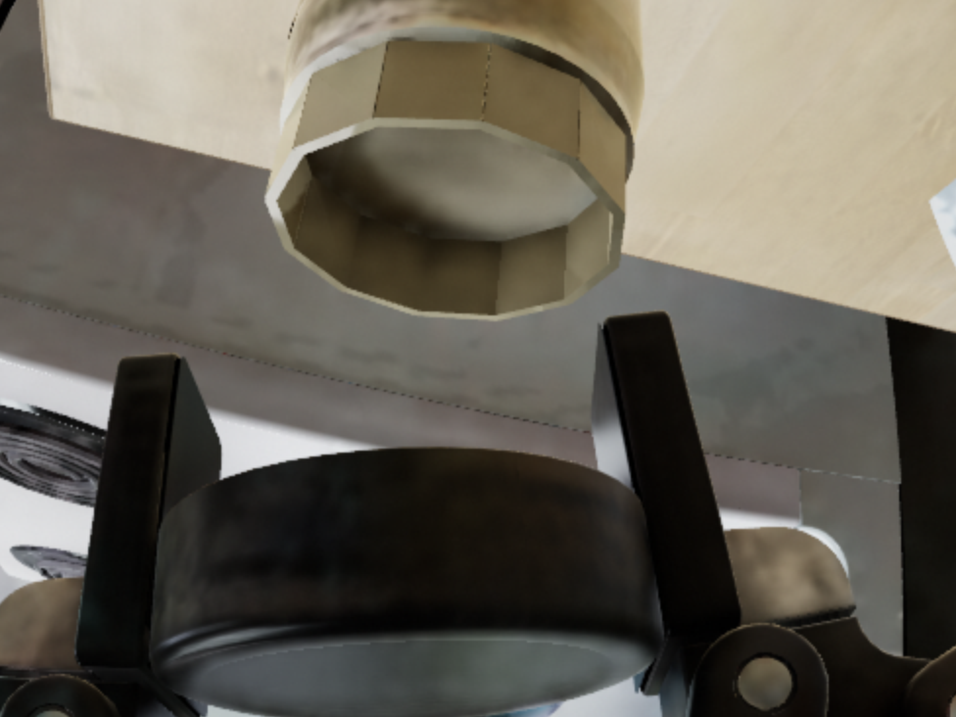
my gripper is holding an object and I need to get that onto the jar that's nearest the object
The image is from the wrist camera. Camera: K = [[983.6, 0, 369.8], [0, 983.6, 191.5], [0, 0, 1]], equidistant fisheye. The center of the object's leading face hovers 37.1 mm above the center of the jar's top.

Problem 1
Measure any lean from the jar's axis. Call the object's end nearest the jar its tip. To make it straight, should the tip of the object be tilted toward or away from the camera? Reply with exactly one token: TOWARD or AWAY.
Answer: TOWARD
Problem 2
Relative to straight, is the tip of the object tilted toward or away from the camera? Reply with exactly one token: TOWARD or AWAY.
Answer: AWAY
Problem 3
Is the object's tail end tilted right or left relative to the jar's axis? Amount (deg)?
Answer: Right, 10°
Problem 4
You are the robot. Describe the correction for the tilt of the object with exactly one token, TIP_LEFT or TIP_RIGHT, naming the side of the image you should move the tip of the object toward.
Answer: TIP_RIGHT
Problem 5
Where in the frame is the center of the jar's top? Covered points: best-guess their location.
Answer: (443, 233)
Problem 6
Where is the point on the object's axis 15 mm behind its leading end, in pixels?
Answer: (408, 684)
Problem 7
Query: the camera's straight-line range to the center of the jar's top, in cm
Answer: 11.6 cm
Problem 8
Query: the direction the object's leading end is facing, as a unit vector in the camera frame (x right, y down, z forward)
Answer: [-0.03, -0.75, 0.66]
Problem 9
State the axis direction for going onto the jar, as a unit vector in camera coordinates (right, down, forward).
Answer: [0.15, -0.81, 0.57]
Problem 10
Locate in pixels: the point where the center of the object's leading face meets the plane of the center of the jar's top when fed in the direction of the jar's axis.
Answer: (445, 235)
